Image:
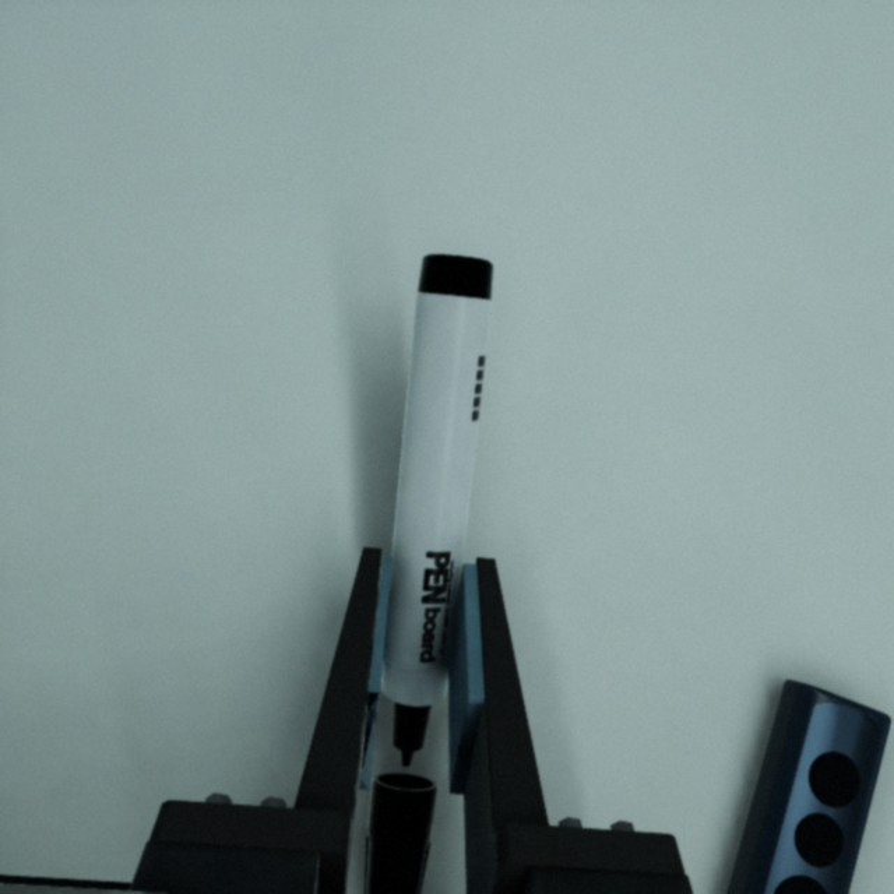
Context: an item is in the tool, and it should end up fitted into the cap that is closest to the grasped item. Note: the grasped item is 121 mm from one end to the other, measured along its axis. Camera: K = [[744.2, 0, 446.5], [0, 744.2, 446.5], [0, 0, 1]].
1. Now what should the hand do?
Tilt the item's tail end 20° farther from the camera, pivoting on its leading end. Then guide it straight in.
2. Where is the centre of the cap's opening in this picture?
[405, 781]
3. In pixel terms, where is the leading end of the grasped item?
[405, 764]
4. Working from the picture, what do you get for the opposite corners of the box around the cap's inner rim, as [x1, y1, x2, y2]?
[378, 773, 432, 789]
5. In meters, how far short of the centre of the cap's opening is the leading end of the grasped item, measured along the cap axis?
0.0039 m
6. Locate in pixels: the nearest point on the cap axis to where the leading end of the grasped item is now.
[407, 764]
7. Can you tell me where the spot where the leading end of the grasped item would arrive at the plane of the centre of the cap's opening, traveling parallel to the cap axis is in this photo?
[403, 781]
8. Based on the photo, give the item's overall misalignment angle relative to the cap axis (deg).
20°
